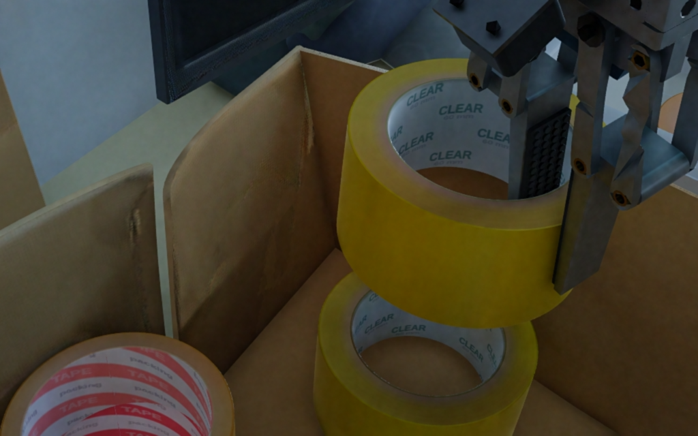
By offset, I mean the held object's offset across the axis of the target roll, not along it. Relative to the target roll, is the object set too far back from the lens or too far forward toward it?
Too far forward toward the lens, 3 mm.

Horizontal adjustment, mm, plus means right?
-4 mm

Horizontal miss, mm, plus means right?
4 mm
